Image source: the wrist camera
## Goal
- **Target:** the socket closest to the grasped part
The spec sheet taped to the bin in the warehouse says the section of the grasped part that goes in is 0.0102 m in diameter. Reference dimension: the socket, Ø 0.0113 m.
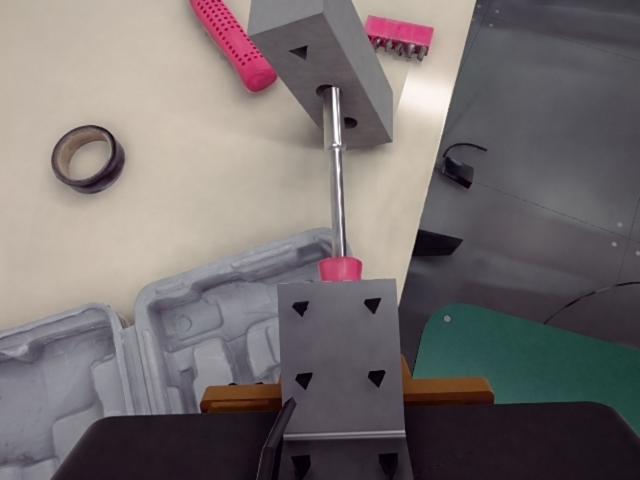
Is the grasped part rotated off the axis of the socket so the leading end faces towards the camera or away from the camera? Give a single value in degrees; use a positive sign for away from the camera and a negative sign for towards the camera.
1
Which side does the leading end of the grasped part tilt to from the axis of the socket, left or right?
left
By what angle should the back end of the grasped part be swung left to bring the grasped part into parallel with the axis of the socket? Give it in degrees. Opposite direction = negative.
5
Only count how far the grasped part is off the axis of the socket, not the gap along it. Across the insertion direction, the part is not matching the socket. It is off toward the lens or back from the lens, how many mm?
Toward the lens, 2 mm.
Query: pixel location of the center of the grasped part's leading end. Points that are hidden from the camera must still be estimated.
(332, 93)
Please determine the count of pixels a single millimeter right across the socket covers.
2.0
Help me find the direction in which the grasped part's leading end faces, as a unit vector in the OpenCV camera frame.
[-0.03, -0.94, 0.33]
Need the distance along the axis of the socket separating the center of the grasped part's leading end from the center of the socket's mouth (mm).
2 mm
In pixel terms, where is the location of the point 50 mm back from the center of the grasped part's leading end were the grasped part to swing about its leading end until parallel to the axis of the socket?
(328, 183)
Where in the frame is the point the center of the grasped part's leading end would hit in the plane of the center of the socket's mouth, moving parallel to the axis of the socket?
(332, 89)
